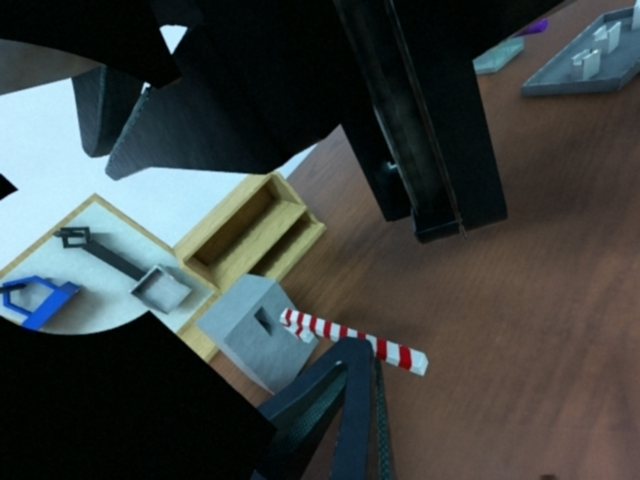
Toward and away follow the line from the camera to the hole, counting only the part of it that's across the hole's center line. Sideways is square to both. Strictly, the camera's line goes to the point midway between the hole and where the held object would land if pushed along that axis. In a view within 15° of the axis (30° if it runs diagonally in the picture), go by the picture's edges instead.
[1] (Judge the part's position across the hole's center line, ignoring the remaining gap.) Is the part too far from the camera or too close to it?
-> Too close to the camera, by 12.2 mm.

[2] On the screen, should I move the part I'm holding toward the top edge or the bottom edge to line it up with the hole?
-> bottom

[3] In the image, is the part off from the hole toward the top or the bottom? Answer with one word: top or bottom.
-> top
